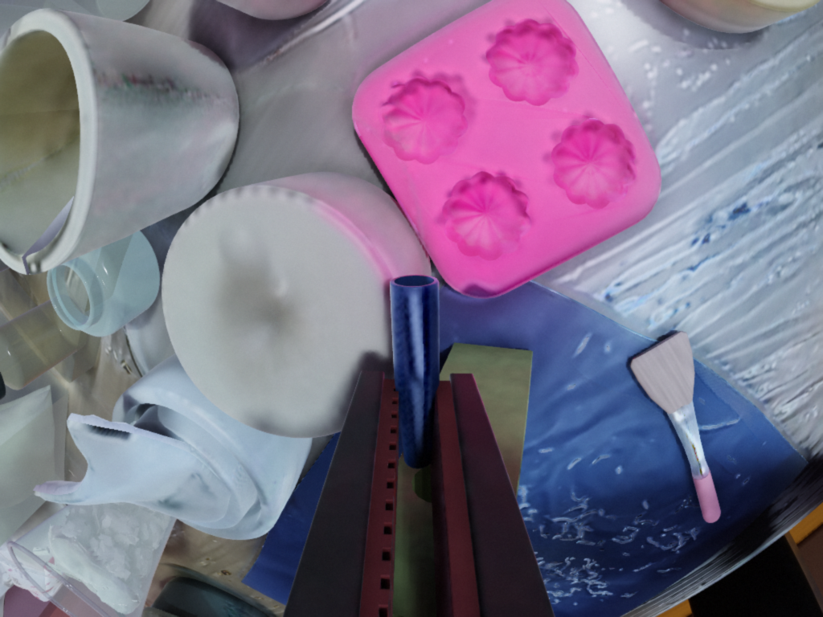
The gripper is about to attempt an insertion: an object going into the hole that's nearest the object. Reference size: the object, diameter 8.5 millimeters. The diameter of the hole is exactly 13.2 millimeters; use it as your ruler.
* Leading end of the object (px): [418, 462]
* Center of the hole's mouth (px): [440, 483]
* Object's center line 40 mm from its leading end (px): [414, 281]
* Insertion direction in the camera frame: [0.02, 0.93, 0.37]
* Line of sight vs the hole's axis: 45 degrees
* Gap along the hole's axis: 9 mm
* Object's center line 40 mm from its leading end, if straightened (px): [416, 284]
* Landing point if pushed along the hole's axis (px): [419, 490]
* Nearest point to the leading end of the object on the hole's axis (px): [441, 455]
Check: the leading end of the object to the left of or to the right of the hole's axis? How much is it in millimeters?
Left, 5 mm
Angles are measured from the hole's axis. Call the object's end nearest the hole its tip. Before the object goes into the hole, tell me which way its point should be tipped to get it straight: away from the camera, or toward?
Away
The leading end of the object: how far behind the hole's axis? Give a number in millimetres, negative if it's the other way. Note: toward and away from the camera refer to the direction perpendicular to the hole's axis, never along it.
-2
